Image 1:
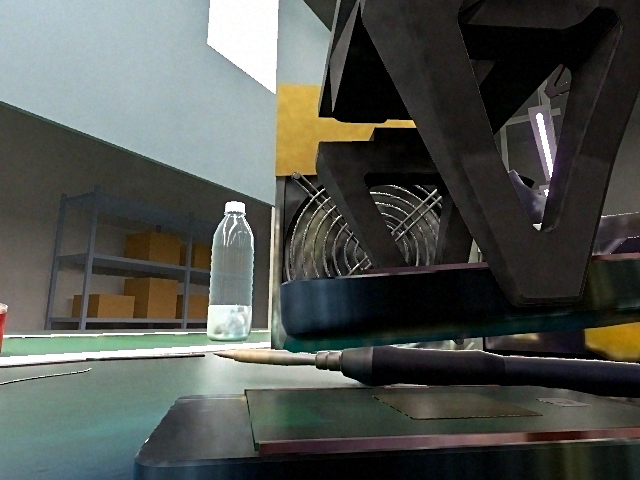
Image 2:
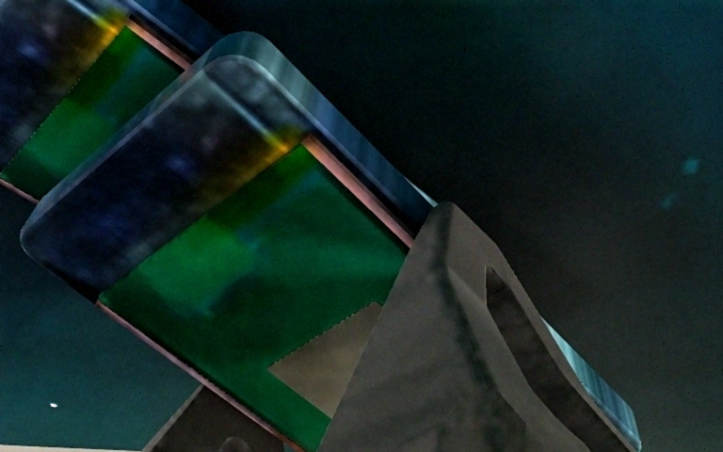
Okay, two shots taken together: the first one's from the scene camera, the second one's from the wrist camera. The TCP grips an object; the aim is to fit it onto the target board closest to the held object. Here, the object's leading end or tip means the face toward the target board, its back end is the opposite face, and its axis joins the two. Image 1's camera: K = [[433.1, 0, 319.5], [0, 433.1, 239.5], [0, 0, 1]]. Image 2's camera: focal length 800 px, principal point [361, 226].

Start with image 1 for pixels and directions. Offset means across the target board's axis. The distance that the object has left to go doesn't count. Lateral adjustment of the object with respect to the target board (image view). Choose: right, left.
Left
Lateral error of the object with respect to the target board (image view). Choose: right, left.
Right
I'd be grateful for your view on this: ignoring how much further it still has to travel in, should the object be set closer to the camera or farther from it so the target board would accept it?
closer
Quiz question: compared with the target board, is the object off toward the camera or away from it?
Away from it
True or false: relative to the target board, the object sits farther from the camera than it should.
True
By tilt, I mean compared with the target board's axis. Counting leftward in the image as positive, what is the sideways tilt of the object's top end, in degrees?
7°
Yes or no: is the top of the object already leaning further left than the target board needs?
yes
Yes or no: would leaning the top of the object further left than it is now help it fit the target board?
no
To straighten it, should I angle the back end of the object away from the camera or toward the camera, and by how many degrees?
Toward the camera, 4 degrees
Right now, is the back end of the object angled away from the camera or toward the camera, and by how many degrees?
Away from the camera, 4 degrees
